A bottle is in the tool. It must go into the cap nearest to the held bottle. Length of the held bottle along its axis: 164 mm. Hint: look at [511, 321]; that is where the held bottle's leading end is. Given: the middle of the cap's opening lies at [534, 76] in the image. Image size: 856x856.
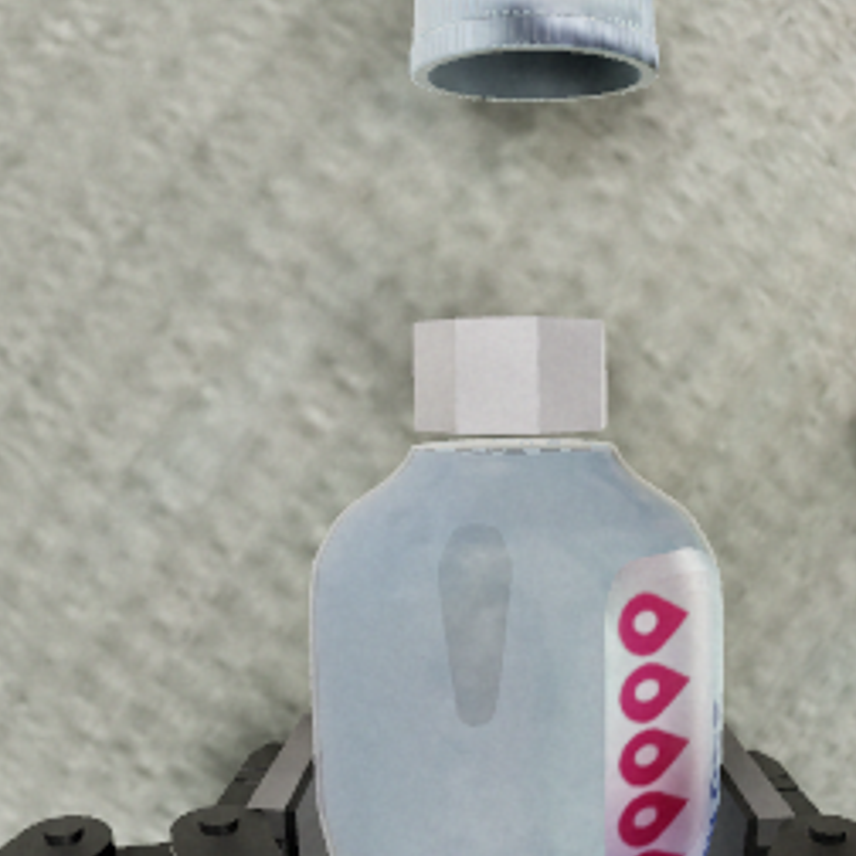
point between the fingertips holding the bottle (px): [515, 782]
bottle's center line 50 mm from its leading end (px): [513, 694]
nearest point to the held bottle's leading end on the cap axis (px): [535, 321]
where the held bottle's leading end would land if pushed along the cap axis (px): [511, 82]
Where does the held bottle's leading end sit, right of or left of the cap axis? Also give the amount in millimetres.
left, 2.9 mm
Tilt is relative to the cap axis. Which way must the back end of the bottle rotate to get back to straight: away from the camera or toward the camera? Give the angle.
Away from the camera, 3°
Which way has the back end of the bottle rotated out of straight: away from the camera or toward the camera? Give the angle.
Toward the camera, 3°
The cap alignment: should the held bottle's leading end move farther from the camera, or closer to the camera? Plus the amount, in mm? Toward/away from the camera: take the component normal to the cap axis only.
closer, 4.0 mm
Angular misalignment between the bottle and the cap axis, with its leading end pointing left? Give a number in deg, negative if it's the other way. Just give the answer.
0
